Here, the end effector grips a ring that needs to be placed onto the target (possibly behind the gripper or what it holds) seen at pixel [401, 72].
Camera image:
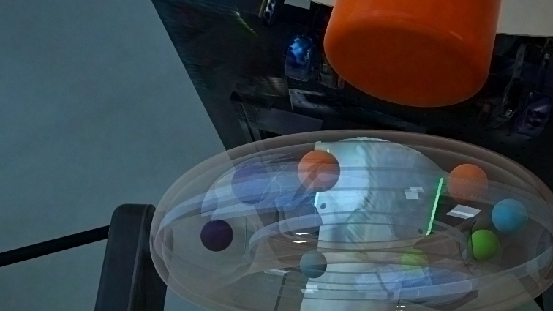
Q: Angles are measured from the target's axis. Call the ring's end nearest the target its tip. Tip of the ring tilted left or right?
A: Left
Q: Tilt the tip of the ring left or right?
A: Right
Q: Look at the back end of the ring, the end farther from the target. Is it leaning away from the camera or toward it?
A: Toward it
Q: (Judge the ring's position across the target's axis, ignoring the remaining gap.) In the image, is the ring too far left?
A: Yes
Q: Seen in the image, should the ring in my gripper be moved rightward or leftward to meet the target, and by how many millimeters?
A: Rightward, 2 mm
